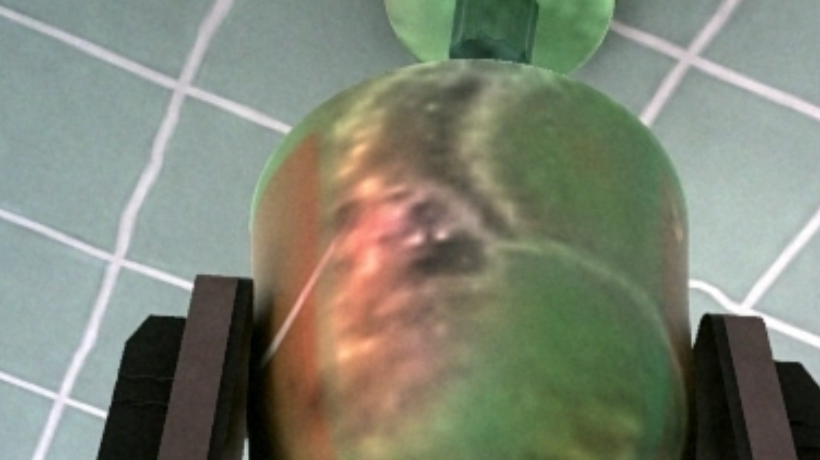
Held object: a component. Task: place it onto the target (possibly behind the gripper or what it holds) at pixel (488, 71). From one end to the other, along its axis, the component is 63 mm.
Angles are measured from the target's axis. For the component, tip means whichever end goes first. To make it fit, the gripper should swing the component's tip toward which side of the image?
Right

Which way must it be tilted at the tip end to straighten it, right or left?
right

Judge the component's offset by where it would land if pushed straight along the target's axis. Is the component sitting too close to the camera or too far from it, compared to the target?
Too far

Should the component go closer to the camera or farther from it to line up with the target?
Closer

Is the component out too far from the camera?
Yes
